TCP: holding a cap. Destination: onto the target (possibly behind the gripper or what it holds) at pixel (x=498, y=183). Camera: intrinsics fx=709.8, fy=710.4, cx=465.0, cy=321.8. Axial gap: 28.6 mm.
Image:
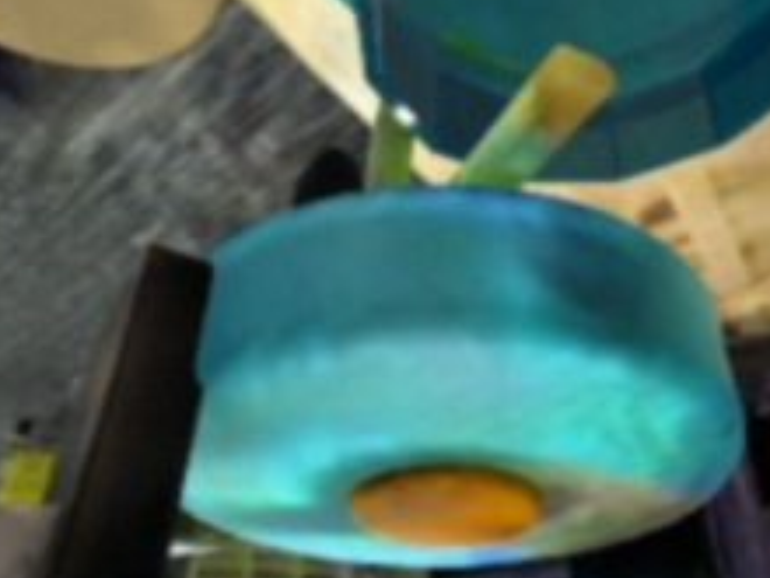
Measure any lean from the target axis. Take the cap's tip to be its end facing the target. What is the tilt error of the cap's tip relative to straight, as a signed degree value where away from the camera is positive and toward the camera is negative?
+8.3°
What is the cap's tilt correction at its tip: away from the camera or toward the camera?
The tip needs 8.3° toward the camera.
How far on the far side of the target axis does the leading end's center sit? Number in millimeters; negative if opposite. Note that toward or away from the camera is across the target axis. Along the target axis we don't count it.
1.0
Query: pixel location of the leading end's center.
(445, 367)
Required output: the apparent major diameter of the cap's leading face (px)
549 px
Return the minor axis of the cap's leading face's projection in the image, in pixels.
293 px
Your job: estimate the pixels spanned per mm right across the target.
6.8
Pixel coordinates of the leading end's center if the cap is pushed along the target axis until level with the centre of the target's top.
(439, 190)
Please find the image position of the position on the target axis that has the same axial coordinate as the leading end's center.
(512, 361)
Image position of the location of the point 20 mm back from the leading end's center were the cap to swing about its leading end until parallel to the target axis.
(449, 523)
